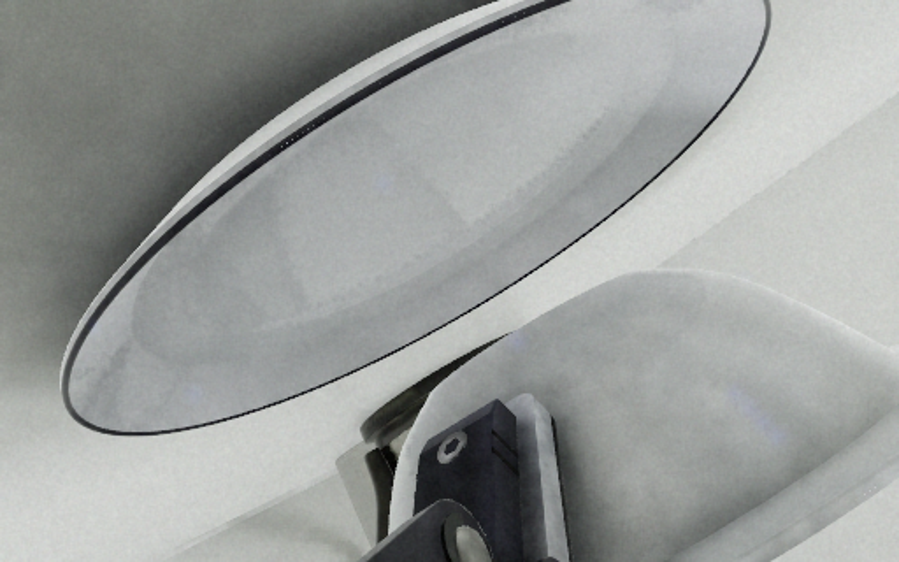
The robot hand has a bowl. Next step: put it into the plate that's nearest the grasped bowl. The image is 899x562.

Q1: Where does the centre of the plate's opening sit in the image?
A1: [443, 251]

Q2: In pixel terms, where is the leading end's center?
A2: [538, 337]

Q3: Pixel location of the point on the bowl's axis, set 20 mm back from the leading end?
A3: [582, 410]

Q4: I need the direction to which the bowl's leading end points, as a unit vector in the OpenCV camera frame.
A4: [-0.49, -0.84, 0.24]

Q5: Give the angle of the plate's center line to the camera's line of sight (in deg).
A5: 75

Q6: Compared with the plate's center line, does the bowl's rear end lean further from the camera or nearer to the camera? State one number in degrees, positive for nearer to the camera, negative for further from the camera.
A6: 1

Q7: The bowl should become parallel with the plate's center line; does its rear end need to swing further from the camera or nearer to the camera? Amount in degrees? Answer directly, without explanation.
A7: 1° further

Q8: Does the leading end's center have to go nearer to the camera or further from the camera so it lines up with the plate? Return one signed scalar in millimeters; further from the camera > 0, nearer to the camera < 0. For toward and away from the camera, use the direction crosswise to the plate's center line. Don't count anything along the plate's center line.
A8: 16.3

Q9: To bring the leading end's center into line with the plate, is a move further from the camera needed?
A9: yes

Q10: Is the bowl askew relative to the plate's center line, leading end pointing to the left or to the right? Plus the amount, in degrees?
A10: 1° right
